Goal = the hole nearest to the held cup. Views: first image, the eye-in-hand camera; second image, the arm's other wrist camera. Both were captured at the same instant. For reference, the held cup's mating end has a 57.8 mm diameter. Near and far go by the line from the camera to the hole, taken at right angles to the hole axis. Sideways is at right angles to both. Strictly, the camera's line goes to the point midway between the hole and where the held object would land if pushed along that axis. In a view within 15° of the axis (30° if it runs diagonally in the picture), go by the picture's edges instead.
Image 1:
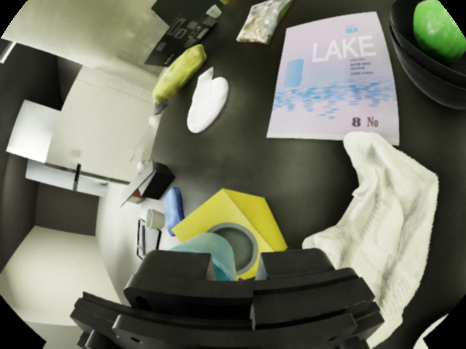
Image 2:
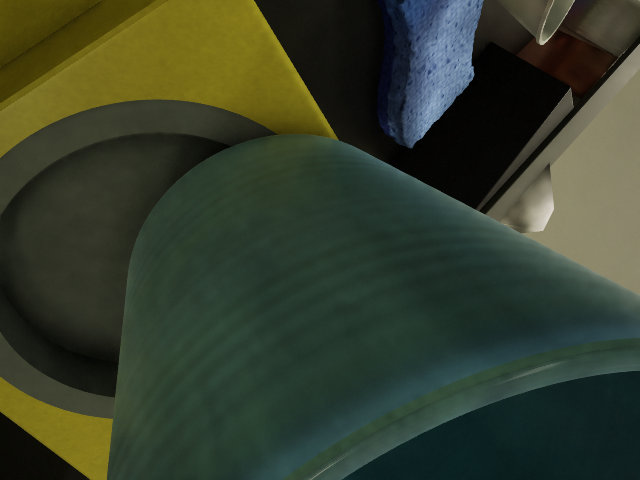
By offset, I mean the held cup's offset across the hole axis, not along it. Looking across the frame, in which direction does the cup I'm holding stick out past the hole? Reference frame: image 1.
To the left.
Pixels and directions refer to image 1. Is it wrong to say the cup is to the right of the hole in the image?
Yes
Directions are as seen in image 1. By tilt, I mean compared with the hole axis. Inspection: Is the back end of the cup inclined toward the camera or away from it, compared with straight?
The back end is inclined 6° away from the camera.
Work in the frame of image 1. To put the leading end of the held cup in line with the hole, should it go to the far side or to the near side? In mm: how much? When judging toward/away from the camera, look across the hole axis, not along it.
near side, 11.0 mm
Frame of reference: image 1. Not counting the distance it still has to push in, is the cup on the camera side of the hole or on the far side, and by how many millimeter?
On the far side, 11.0 mm.
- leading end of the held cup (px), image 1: [210, 253]
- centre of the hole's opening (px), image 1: [228, 250]
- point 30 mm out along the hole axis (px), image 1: [226, 259]
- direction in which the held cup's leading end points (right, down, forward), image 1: [0.10, 0.00, 1.00]
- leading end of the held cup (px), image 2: [277, 271]
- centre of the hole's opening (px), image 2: [157, 279]
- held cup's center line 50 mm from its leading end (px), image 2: [379, 453]
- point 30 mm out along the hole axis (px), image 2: [174, 392]
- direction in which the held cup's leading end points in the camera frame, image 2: [-0.31, -0.44, 0.84]
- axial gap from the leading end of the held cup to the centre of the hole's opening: 3.0 mm
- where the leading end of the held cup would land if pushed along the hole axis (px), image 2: [274, 262]
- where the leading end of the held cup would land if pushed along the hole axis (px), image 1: [210, 252]
